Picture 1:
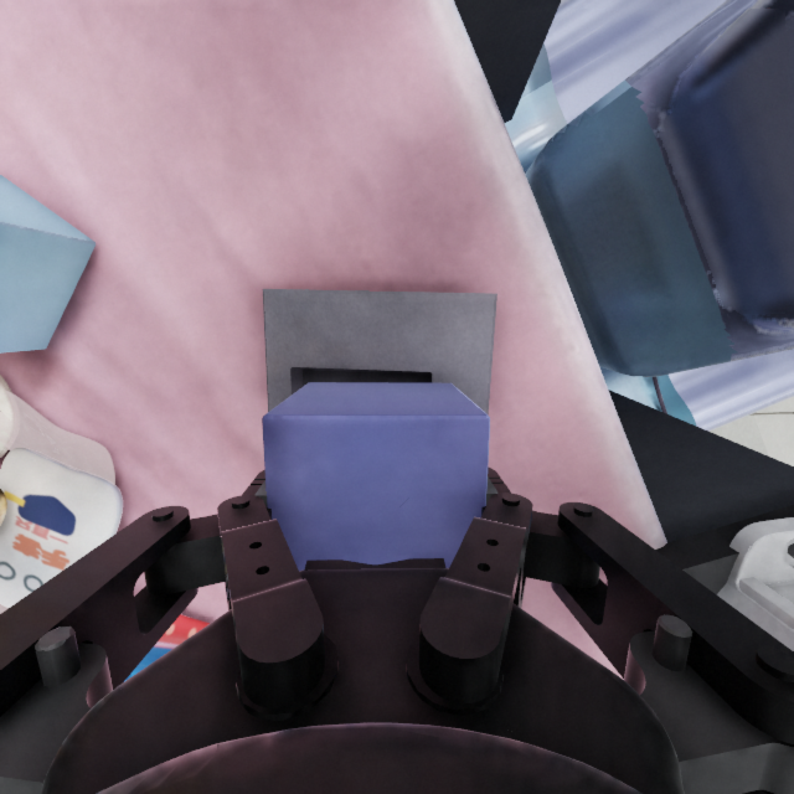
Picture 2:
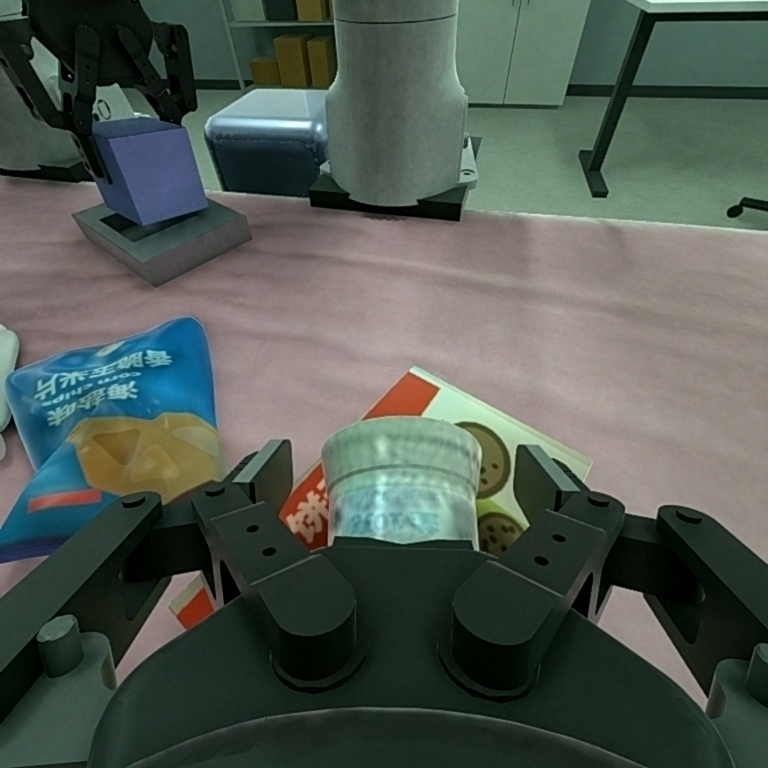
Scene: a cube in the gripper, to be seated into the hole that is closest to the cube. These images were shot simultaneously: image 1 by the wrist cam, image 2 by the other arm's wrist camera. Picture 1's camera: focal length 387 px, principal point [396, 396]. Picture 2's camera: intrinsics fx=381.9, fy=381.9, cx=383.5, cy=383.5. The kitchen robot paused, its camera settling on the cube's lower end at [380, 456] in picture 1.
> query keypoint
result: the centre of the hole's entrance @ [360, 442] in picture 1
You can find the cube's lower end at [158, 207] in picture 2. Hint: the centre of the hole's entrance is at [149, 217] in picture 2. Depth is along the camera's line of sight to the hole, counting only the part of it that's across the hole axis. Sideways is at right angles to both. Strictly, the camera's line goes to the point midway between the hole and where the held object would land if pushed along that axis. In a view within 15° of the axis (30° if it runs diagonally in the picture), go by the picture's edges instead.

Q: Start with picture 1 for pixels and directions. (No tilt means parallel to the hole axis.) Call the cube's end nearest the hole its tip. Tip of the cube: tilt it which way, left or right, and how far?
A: 5° to the right
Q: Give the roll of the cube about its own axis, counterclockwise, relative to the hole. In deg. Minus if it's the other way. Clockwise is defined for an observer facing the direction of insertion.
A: 1
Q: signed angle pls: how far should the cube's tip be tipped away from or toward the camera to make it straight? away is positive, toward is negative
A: -4°
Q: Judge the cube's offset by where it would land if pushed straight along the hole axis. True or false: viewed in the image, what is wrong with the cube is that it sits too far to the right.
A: True
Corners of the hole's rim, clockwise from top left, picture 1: [290, 367], [432, 372], [426, 514], [295, 505]
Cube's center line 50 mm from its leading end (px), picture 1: [378, 503]
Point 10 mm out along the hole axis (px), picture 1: [356, 449]
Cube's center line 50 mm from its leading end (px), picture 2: [137, 149]
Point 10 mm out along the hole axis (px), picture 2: [143, 206]
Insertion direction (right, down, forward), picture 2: [0.03, 0.65, 0.76]
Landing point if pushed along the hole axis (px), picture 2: [161, 214]
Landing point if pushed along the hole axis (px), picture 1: [381, 451]
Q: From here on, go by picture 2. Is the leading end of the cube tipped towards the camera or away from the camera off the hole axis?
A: Towards
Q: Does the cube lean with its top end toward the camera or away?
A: away
